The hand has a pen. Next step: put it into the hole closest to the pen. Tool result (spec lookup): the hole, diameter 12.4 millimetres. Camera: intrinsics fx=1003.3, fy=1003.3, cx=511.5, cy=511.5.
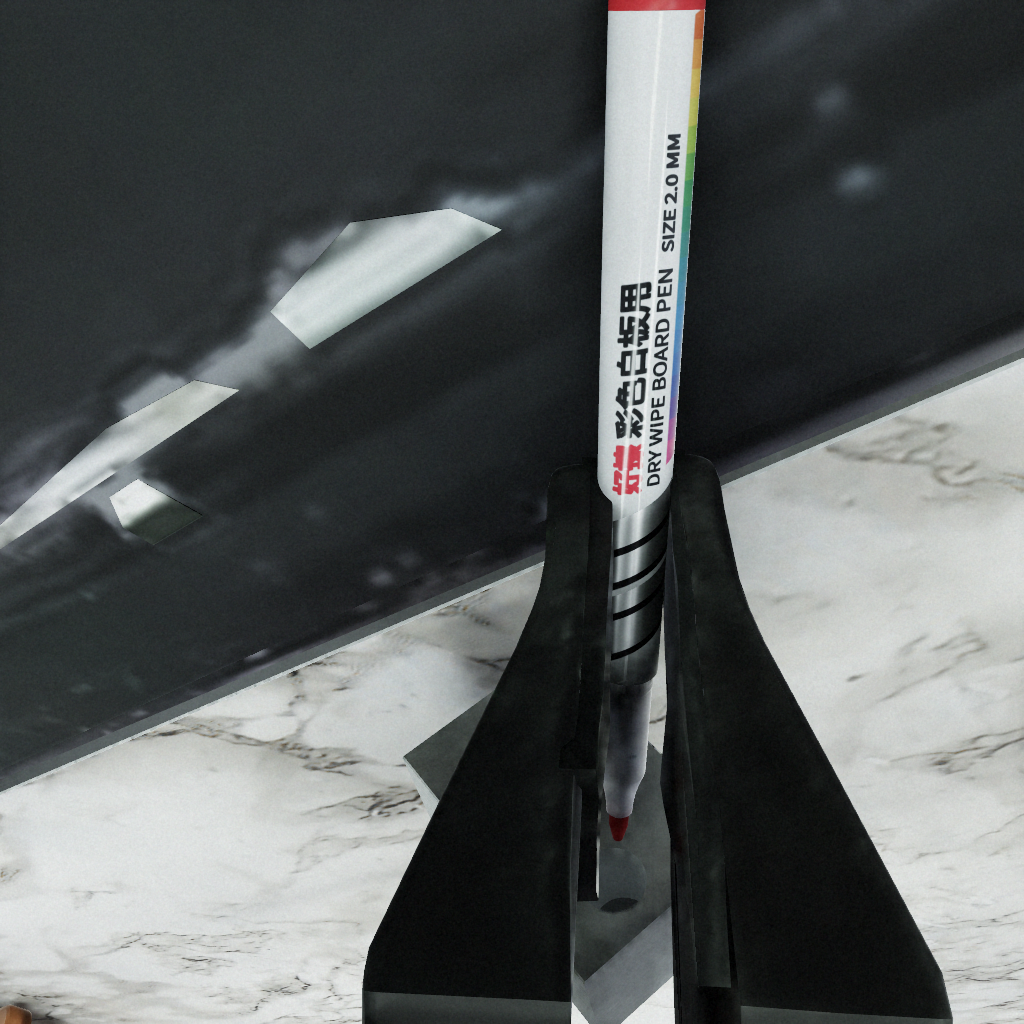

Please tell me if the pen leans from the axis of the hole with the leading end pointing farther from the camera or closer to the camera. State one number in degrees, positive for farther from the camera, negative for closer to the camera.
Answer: -17

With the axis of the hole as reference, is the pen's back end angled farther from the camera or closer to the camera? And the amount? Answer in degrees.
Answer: Farther, 17°

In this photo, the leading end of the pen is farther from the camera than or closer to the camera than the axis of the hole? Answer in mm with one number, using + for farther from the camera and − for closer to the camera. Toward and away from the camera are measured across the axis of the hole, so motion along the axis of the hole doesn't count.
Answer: 0

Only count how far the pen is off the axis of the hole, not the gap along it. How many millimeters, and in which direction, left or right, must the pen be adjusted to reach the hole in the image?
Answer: 2 mm, left

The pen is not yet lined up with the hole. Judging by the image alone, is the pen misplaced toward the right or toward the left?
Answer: Toward the right

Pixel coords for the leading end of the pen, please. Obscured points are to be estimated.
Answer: (617, 839)

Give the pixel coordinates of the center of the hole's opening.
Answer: (613, 879)

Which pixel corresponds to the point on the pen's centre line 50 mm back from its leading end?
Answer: (629, 594)

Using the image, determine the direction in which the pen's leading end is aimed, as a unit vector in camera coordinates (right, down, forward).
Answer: [0.01, 0.89, 0.45]

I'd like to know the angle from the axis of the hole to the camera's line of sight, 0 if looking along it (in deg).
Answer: 25°

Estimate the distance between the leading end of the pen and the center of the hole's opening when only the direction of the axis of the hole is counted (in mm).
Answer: 15 mm

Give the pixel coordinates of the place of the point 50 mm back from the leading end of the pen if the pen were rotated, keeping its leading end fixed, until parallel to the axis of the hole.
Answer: (584, 670)

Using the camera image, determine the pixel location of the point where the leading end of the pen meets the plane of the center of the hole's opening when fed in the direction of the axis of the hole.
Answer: (625, 878)
